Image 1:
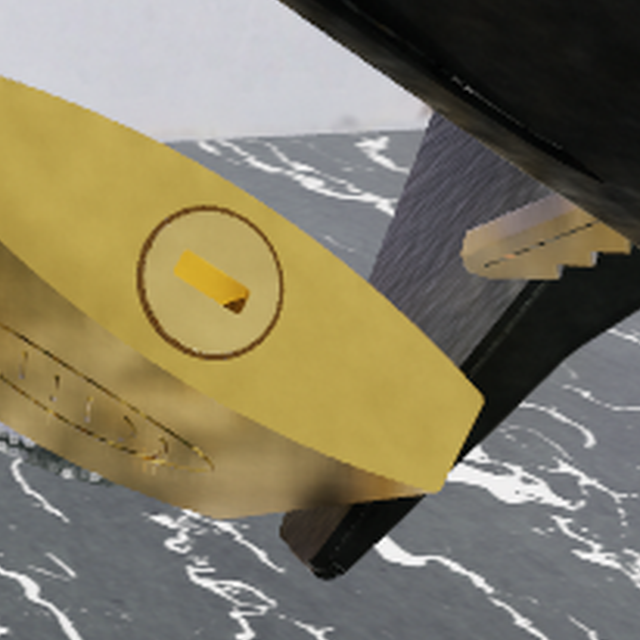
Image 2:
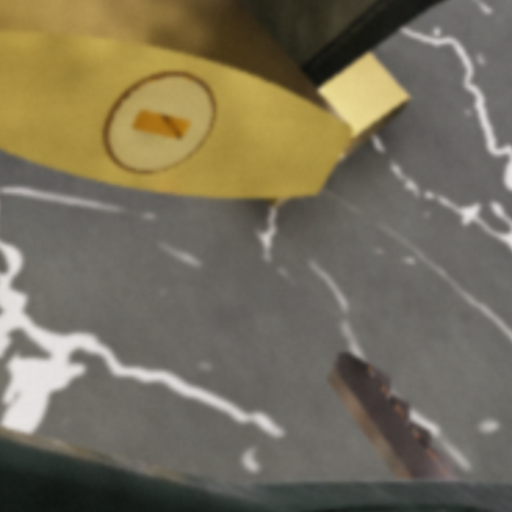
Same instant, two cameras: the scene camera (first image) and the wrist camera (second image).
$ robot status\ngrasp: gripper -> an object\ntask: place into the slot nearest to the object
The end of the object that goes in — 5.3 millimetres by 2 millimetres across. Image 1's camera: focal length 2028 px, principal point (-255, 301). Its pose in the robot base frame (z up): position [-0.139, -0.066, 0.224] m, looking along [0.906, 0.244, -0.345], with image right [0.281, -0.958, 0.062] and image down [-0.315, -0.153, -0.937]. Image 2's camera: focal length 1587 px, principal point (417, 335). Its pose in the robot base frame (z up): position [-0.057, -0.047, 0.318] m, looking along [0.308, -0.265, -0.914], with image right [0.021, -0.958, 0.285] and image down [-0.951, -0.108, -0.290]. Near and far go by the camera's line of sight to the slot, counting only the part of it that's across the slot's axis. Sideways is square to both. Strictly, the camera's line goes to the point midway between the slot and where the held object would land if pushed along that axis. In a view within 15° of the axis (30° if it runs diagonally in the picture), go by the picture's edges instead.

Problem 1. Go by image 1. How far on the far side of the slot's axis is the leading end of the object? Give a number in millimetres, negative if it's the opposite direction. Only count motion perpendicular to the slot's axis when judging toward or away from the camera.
0.5
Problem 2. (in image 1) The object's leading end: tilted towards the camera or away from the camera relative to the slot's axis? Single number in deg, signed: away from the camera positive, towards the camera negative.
1
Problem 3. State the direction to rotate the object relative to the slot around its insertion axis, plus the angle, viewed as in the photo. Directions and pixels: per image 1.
clockwise, 14°
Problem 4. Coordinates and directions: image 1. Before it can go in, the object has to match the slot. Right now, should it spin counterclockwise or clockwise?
clockwise
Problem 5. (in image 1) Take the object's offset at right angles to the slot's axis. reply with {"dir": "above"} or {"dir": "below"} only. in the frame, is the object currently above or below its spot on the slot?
{"dir": "below"}
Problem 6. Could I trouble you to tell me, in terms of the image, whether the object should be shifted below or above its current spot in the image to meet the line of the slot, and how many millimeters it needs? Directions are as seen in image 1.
Above, 4.4 mm
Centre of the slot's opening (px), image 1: (212, 282)
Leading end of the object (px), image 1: (477, 260)
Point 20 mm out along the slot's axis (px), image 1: (341, 233)
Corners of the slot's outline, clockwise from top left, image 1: (184, 247), (252, 290), (239, 316), (171, 273)
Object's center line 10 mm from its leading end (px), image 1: (572, 223)
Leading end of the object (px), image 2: (338, 359)
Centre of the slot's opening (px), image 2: (161, 124)
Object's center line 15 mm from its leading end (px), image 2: (421, 473)
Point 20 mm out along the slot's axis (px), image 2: (254, 246)
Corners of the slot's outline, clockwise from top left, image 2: (140, 109), (192, 120), (181, 139), (129, 129)
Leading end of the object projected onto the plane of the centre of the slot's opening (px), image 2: (180, 151)
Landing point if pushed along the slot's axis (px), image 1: (238, 335)
